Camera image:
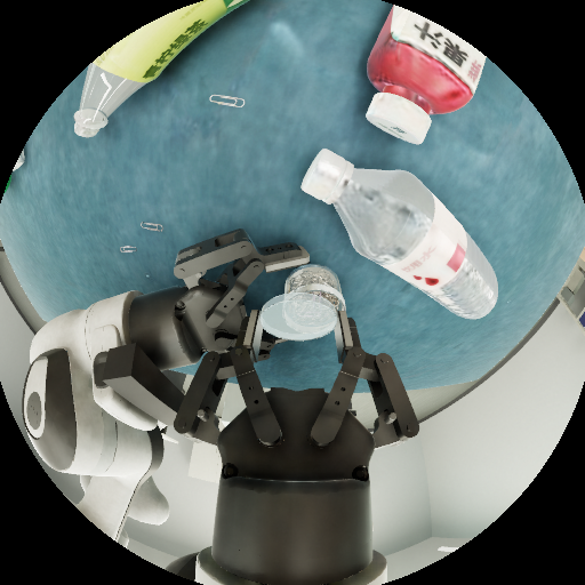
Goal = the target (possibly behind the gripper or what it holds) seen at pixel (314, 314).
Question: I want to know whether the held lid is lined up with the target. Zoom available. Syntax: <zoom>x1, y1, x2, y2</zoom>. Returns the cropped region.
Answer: <zoom>210, 250, 380, 420</zoom>
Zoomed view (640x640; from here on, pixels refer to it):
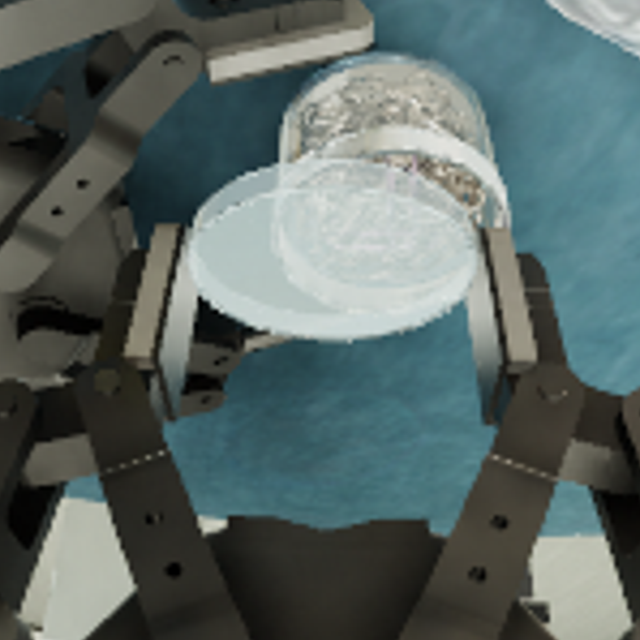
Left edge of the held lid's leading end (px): [194, 250]
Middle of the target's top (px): [391, 242]
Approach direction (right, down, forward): [0.02, -0.65, 0.76]
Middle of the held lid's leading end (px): [332, 248]
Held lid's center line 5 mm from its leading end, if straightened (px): [332, 265]
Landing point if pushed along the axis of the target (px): [332, 208]

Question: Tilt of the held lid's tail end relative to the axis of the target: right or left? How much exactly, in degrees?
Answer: Left, 1°

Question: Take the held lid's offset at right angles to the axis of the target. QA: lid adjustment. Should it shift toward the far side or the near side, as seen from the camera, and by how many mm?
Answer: Far side, 12.0 mm

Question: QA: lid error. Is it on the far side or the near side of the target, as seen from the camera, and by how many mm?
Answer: Near side, 12.0 mm
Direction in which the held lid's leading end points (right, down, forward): [0.03, -0.77, 0.64]
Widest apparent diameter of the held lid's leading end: 281 px
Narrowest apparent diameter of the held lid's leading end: 156 px
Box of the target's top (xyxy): [271, 149, 510, 316]

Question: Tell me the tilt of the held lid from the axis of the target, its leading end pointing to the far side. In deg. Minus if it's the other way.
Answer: -10

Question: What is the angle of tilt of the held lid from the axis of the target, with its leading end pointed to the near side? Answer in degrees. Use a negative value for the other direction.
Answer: 10
